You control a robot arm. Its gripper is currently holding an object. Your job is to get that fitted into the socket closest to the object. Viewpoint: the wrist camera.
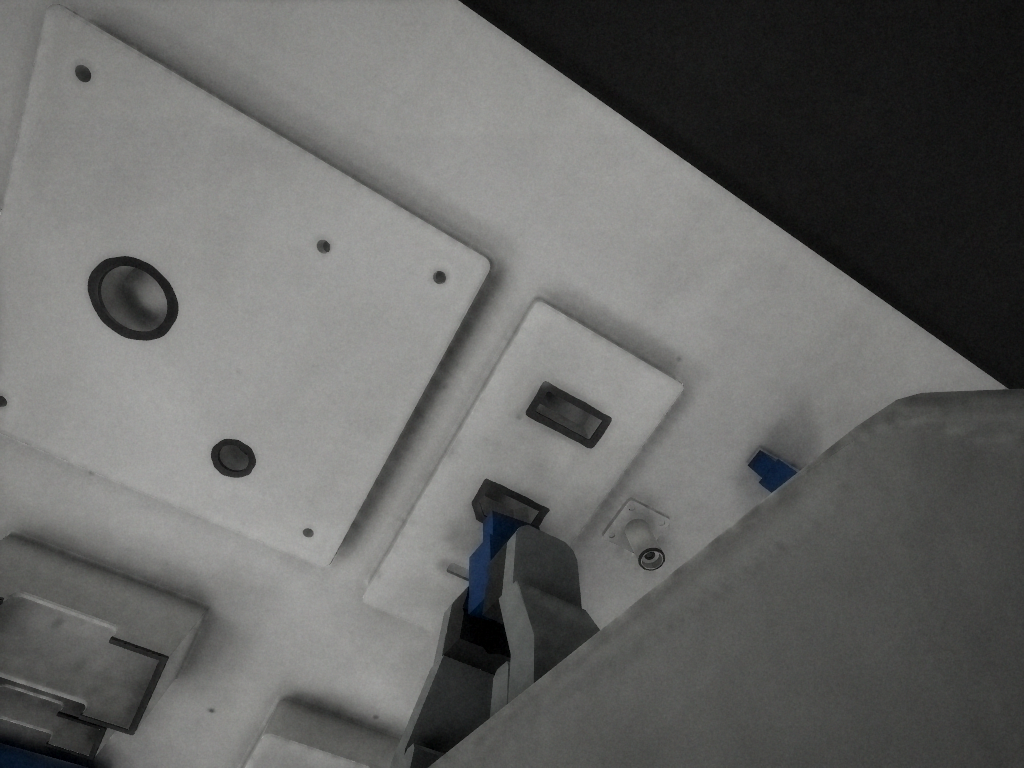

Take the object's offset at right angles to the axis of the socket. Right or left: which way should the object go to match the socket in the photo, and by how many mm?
Left, 1 mm
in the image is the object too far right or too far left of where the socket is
too far right
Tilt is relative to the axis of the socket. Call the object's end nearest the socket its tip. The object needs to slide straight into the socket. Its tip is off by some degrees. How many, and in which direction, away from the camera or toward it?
16 degrees, toward the camera.
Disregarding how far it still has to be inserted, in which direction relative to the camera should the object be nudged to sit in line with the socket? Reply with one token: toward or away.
toward
